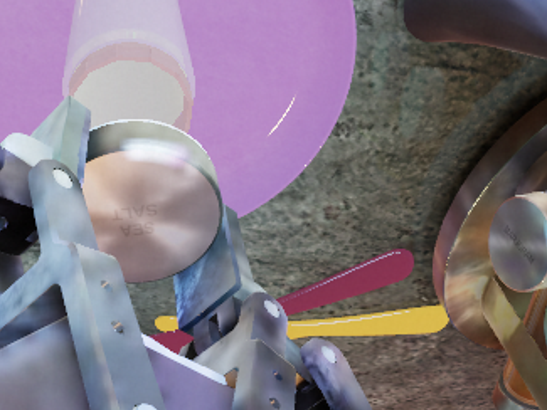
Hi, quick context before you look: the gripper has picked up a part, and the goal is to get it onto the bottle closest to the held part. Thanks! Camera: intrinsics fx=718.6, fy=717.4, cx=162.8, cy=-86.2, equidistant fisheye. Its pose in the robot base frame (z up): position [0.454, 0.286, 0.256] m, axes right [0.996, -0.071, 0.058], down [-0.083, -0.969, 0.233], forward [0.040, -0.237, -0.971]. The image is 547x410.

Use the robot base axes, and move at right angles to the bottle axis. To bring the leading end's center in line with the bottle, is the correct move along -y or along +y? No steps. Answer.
+y
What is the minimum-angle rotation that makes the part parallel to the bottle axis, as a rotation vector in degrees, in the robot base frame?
[1, -1, 0]
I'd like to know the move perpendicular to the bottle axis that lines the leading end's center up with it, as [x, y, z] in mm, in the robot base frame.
[0.1, 6.3, 0.0]
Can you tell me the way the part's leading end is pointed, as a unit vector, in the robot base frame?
[-0.02, -0.02, -1.00]
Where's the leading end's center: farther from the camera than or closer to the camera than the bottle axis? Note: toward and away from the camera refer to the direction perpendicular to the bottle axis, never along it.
Farther
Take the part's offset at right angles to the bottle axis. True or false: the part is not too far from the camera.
False
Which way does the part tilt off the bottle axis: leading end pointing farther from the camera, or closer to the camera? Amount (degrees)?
Farther, 1 deg
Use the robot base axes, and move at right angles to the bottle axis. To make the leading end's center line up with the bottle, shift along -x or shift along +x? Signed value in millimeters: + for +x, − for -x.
0.1
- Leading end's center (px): [133, 190]
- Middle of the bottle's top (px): [129, 112]
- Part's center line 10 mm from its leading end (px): [135, 211]
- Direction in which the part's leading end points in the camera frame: [-0.08, -0.21, 0.97]
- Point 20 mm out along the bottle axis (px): [130, 147]
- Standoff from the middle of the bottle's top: 32.1 mm
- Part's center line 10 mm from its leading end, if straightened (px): [134, 212]
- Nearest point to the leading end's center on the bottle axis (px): [131, 171]
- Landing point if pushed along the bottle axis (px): [131, 130]
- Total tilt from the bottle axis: 2 deg
